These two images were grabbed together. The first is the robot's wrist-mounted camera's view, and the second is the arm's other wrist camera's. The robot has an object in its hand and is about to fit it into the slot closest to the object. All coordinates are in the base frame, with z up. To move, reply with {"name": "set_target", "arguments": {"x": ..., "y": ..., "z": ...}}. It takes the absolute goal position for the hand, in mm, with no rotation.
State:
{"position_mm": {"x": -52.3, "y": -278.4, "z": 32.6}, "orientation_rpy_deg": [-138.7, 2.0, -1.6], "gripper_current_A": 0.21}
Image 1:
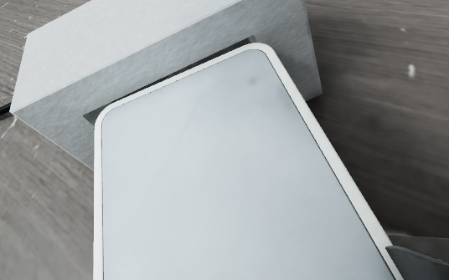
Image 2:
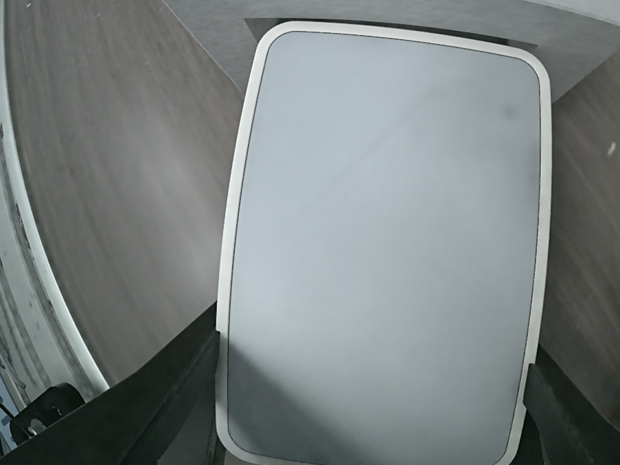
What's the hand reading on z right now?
32.6

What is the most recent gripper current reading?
0.21 A
